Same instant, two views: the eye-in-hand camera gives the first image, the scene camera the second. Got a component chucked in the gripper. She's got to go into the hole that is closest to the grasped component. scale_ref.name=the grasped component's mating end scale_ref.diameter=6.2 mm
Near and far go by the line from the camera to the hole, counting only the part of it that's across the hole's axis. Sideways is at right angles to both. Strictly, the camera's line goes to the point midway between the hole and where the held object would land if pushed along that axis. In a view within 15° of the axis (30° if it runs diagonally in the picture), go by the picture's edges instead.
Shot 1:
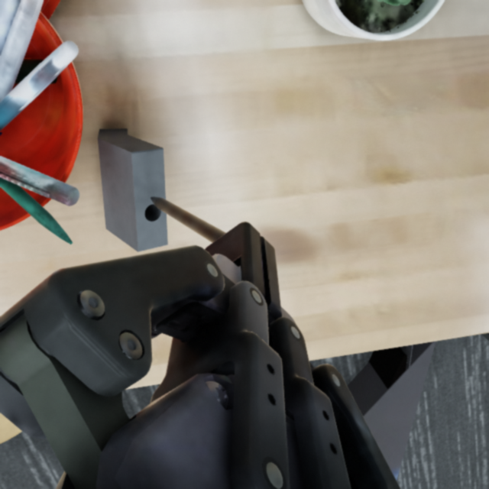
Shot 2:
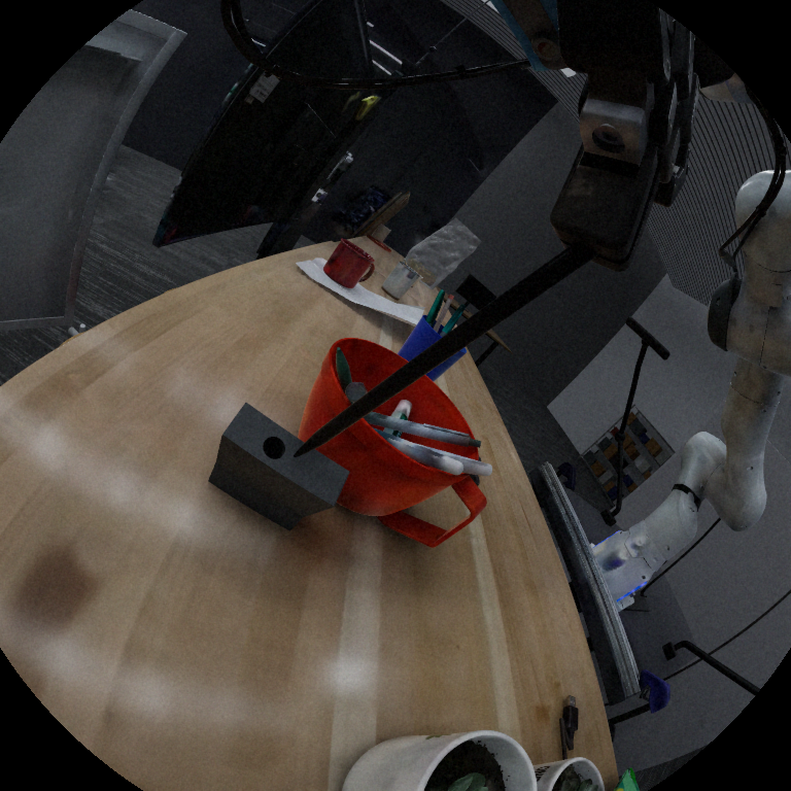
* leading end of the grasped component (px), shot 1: [151, 198]
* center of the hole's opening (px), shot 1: [153, 212]
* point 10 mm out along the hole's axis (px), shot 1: [160, 217]
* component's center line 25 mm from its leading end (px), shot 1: [162, 204]
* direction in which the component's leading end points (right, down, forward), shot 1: [-0.38, -0.21, 0.90]
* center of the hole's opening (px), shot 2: [274, 447]
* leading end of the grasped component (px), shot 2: [295, 455]
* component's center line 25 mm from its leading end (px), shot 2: [326, 433]
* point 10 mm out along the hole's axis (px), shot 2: [279, 440]
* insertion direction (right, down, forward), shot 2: [-0.54, 0.42, 0.73]
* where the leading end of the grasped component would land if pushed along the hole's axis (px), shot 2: [293, 457]
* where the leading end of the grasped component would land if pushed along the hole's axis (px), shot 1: [150, 197]

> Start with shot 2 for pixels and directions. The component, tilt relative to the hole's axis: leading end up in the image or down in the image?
down

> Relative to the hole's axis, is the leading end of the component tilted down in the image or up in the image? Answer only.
down

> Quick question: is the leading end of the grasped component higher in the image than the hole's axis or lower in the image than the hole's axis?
lower

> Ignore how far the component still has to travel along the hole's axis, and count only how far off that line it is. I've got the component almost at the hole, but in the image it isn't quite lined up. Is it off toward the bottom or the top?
bottom

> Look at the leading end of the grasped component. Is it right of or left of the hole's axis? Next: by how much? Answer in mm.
9.6 mm right

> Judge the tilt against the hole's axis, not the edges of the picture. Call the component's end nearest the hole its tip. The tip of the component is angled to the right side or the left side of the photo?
It is angled to the left side.
